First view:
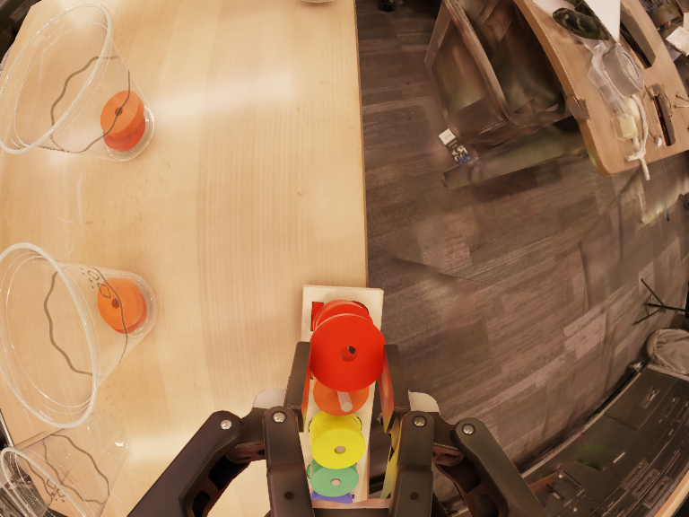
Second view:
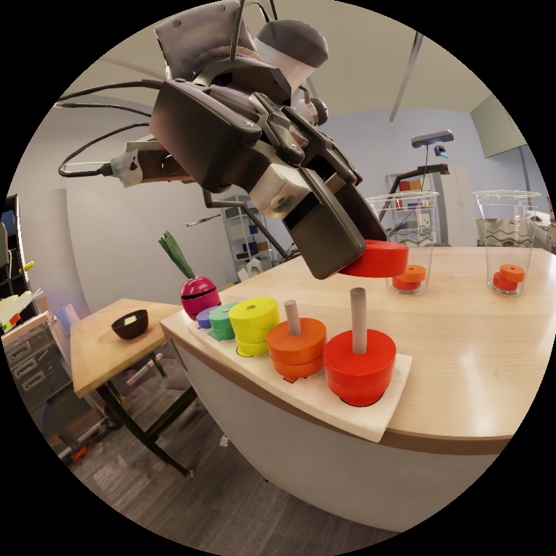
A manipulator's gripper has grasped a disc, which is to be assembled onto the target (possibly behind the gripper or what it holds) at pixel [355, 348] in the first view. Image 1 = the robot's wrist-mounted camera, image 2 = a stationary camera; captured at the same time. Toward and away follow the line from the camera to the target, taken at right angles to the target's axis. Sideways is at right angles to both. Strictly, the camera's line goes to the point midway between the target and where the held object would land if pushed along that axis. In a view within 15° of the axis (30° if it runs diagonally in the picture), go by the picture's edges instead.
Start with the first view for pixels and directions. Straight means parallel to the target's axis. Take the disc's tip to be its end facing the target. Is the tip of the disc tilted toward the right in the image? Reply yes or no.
yes

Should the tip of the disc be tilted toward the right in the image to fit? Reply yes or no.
no

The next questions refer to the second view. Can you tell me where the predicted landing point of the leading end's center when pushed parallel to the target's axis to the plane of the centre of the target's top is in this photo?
x=366, y=285

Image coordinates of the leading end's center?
x=364, y=266

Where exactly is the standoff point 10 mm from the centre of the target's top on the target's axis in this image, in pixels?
x=355, y=266

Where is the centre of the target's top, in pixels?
x=357, y=290

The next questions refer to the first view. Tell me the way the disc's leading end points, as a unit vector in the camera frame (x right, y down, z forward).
[-0.04, 0.10, 0.99]

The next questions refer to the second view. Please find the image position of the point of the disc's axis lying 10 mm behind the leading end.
x=366, y=243

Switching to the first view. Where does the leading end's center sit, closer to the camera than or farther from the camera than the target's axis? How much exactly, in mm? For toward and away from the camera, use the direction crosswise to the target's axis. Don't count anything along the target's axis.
4.5 mm closer

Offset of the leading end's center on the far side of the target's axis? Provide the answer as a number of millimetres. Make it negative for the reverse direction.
-4.5

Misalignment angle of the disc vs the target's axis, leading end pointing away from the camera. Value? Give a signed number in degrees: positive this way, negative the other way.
9

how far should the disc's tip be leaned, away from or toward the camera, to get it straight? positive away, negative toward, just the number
-9°

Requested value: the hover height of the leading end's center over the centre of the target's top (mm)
8.4

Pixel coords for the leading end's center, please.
x=346, y=350

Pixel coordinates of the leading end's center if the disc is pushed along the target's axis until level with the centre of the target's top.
x=344, y=345
